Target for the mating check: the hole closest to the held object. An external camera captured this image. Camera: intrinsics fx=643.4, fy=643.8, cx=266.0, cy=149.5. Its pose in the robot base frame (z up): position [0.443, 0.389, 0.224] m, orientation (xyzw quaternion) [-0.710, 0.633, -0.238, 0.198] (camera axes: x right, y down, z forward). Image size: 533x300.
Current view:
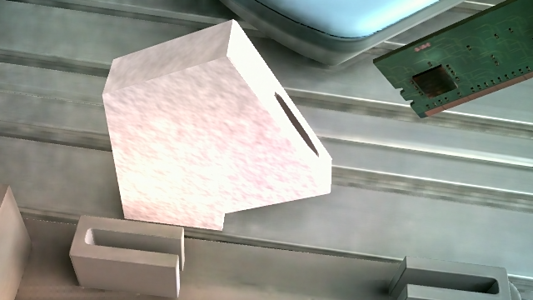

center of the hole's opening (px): [298, 126]
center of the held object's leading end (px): [398, 90]
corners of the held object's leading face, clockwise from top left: [372, 59], [420, 115], [421, 119], [372, 63]
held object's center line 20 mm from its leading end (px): [458, 66]
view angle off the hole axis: 68.8°
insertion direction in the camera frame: [-0.89, 0.21, 0.41]
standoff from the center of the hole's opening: 0.033 m
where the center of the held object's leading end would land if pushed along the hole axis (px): [301, 115]
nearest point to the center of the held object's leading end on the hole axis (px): [397, 102]
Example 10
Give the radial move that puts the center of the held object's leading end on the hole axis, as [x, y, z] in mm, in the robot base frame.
[-6.0, 0.9, 1.4]
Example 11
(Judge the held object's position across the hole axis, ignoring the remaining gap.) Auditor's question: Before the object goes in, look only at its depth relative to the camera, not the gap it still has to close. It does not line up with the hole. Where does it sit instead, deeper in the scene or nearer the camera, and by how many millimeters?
Deeper in the scene, 5 mm
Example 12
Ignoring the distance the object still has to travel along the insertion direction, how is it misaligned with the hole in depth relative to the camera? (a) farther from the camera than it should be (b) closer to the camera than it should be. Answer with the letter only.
a
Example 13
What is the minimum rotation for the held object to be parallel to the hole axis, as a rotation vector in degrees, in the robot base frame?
[11, 0, 0]
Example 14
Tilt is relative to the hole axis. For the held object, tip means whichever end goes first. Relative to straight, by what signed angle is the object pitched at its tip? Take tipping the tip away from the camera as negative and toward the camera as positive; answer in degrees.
-7.7°
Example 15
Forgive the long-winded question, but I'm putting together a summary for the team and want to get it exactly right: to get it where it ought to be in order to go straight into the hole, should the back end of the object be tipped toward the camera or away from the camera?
Away
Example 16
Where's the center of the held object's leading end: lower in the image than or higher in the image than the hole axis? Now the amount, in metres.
0.003 m higher
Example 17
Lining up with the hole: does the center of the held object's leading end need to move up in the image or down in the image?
down
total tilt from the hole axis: 10.8°
